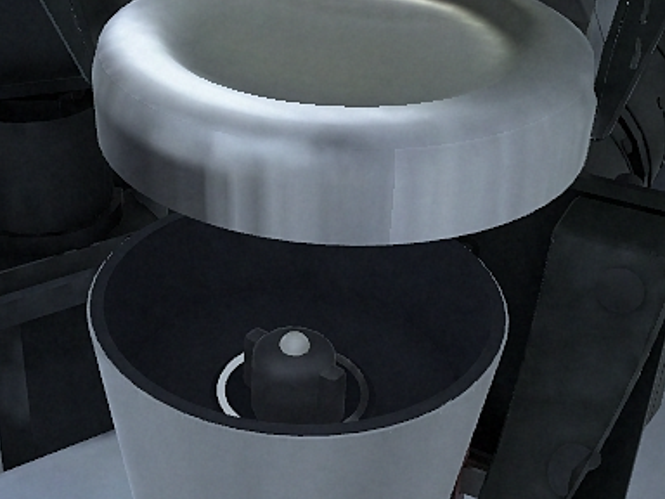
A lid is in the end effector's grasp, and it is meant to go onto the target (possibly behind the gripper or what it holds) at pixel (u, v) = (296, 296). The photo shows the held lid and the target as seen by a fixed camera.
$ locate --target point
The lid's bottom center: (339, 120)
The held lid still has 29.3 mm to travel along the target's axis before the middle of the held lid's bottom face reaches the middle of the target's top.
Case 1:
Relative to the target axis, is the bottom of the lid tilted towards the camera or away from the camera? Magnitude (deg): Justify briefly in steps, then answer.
Bottom at (339, 120)
10 mm back along its center line: (342, 50)
If it were straight, that would be at (343, 50)
The difference has a component of 0.8 px away from the camera
At about 3.12 px/mm, that's 0.8 / 3.12 = 0.3 mm
Its top leans asin(0.3 / 10) = 2° that way, so its bottom points towards the camera
=> towards, 2°
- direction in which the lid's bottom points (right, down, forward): [0.00, 0.84, 0.54]
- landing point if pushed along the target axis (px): (328, 299)
